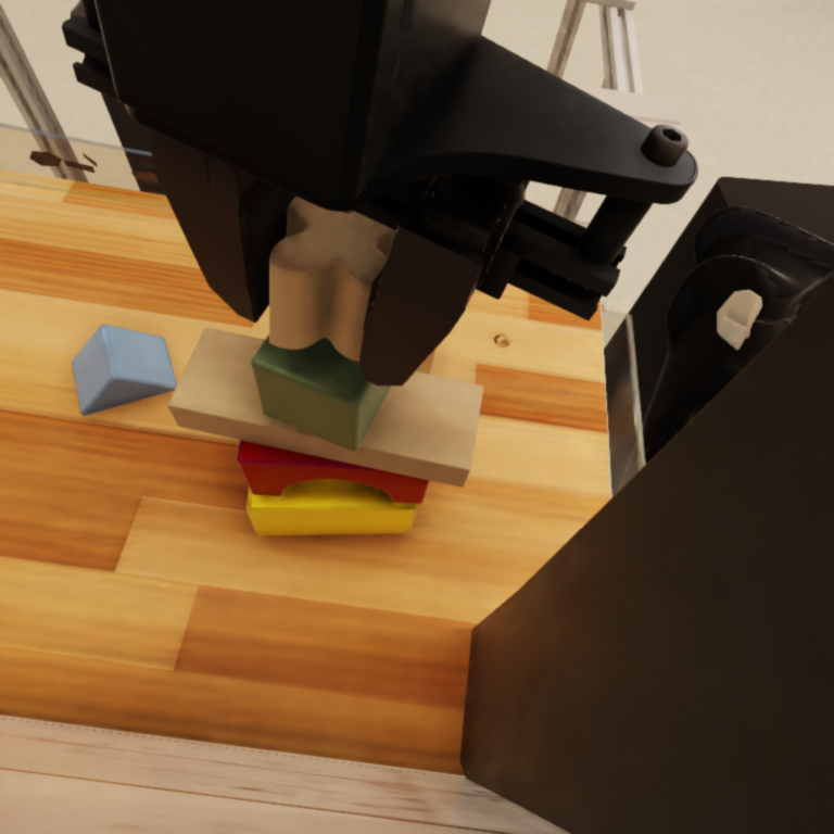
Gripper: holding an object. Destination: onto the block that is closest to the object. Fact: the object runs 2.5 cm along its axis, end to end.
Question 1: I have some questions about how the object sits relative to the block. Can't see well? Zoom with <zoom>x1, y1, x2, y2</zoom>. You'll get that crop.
<zoom>120, 210, 440, 530</zoom>
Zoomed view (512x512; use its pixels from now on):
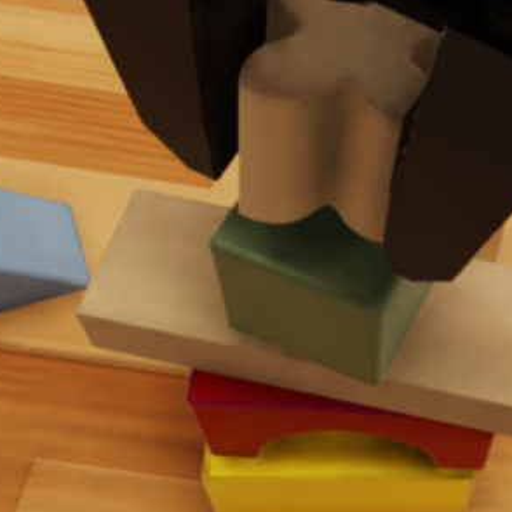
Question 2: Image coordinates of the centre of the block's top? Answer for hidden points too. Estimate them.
[334, 205]
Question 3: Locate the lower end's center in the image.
[335, 170]
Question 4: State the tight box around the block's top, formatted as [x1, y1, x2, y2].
[205, 111, 454, 312]
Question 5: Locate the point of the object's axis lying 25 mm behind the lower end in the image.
[353, 41]
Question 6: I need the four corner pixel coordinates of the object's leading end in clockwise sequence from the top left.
[268, 94], [424, 127], [407, 252], [234, 219]
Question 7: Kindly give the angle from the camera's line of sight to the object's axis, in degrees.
40°
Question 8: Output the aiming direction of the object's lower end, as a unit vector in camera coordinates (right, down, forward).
[-0.22, 0.50, 0.84]
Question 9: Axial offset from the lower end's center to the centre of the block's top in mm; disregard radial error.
8.6 mm
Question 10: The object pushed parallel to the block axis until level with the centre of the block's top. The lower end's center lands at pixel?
[337, 205]
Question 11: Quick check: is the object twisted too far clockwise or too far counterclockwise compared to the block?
counterclockwise
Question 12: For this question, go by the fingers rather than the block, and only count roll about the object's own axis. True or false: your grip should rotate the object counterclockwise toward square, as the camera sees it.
False
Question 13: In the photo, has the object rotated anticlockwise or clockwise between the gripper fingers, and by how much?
It has rotated 18° anticlockwise between the fingers.
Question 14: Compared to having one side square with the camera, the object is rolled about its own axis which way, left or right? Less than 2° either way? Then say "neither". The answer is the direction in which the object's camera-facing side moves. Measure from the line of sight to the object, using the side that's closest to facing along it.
left
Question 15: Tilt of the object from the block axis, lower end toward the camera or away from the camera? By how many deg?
toward, 1°
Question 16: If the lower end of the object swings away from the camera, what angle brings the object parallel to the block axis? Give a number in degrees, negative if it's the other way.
1
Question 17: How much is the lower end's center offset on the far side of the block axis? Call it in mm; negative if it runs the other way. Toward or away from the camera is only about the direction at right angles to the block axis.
0.1
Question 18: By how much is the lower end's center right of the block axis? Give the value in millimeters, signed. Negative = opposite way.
0.4
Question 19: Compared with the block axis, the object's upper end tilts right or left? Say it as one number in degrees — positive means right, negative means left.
7
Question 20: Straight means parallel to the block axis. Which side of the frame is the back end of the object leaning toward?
Right
